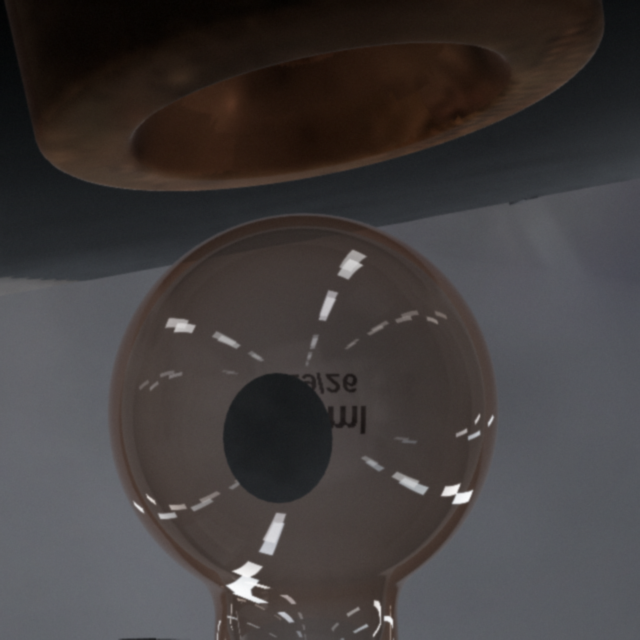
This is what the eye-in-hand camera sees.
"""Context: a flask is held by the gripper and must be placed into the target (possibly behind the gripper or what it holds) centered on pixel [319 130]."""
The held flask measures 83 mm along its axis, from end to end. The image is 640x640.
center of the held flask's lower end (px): (303, 222)
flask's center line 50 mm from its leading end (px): (306, 592)
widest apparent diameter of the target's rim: 389 px
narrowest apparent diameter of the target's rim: 106 px
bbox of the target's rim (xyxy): [130, 46, 511, 177]
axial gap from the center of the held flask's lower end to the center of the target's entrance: 14.1 mm
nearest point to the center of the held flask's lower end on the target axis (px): (336, 221)
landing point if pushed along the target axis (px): (284, 123)
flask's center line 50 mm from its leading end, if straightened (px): (366, 554)
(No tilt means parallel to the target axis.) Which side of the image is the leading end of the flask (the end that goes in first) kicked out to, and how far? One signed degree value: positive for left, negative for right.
-9.6°
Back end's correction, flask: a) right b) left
a
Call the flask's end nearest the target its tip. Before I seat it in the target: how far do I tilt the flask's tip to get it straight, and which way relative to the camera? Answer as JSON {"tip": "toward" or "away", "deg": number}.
{"tip": "toward", "deg": 12.7}
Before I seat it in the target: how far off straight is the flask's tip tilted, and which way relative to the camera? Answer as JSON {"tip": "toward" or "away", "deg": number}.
{"tip": "away", "deg": 12.7}
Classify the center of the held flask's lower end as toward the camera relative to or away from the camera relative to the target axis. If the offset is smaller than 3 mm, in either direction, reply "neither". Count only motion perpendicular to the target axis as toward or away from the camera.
toward
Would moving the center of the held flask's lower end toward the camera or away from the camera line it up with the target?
away
